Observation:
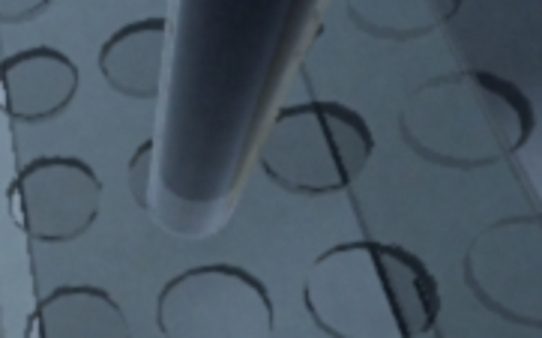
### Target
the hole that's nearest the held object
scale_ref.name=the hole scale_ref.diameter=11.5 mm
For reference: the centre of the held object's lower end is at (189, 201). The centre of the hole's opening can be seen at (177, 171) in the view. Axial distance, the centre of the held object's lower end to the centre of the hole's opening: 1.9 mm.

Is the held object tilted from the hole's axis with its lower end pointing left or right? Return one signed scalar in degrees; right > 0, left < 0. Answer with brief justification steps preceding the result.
Lower end at (189, 201)
30 mm back along its center line: (222, 79)
If it were straight, that would be at (203, 46)
The difference has a component of 21.6 px right
At about 13.39 px/mm, that's 21.6 / 13.39 = 1.6 mm
Its upper end leans asin(1.6 / 30) = 3° that way, so its lower end points left
Answer: -3
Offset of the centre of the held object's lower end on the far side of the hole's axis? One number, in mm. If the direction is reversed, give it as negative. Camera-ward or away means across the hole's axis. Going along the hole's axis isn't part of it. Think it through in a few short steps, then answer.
Lower end at (189, 201), hole at (177, 171)
Gap along the axis ≈ 1.9 mm
Pushed straight in, it lands at (188, 207)
Its miss has a component of 35.5 px closer to the camera
Scale that way ≈ 7.27 px/mm
Offset = 35.5 / 7.27 = 4.9 mm
Answer: -4.9
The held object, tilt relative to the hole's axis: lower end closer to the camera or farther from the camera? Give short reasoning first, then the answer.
Lower end at (189, 201)
30 mm back along its center line: (222, 79)
If it were straight, that would be at (203, 46)
The difference has a component of 32.6 px closer to the camera
At about 10.24 px/mm, that's 32.6 / 10.24 = 3.2 mm
Its upper end leans asin(3.2 / 30) = 6° that way, so its lower end points farther from the camera
Answer: Farther
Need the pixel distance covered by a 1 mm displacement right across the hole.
8.6
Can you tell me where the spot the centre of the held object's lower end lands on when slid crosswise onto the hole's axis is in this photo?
(178, 164)
